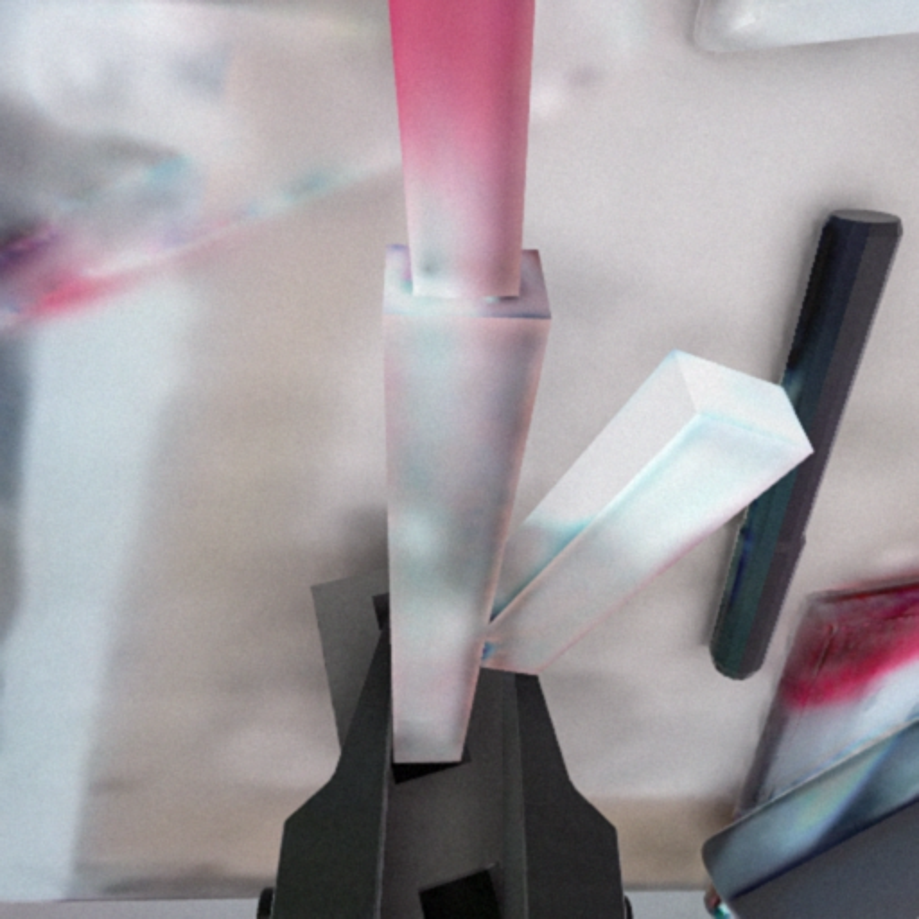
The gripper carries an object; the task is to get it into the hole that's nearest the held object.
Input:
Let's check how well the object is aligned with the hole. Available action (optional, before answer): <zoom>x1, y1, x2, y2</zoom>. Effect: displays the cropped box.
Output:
<zoom>310, 630, 520, 840</zoom>
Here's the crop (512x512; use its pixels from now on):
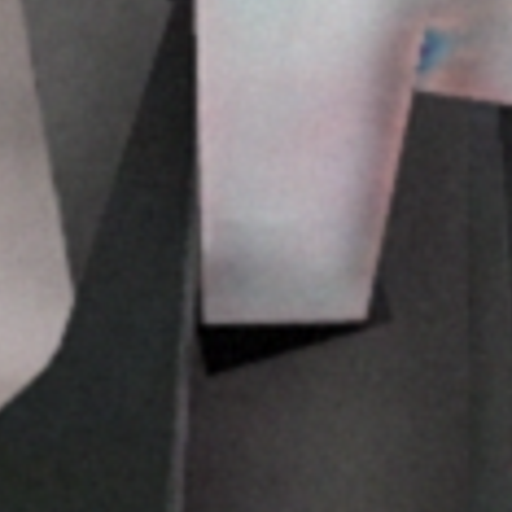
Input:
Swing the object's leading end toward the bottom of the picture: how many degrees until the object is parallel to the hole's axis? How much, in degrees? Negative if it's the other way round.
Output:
-7
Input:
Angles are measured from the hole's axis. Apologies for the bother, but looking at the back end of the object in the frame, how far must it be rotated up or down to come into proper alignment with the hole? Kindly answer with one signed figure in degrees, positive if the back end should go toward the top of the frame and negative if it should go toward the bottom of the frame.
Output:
-7°
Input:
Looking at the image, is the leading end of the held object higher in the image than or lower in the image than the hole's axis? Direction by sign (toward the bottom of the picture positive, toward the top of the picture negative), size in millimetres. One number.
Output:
-0.5
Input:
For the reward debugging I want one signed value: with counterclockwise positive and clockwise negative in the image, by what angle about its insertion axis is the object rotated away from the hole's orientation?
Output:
-14°
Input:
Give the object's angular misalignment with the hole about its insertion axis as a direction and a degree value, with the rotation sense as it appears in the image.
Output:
clockwise 14 deg
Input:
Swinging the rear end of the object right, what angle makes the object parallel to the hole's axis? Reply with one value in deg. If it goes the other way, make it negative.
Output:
0
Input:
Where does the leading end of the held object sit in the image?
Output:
(284,262)
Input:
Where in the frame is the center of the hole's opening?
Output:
(282,275)
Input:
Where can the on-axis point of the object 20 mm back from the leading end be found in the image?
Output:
(287,151)
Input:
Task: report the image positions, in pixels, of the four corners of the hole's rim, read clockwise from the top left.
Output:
(175,231), (354,180), (392,321), (206,377)
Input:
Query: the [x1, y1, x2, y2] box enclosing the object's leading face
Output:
[203, 203, 365, 324]
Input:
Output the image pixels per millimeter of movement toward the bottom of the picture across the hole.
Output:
15.1
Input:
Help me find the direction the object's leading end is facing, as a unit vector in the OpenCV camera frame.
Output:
[-0.04, 0.65, 0.76]
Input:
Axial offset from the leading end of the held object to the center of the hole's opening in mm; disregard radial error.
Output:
Hard to tell when looking along the axis: roughly 0 to 6 mm. A side view would help.
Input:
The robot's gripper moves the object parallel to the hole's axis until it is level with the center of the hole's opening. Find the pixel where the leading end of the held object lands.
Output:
(284,267)
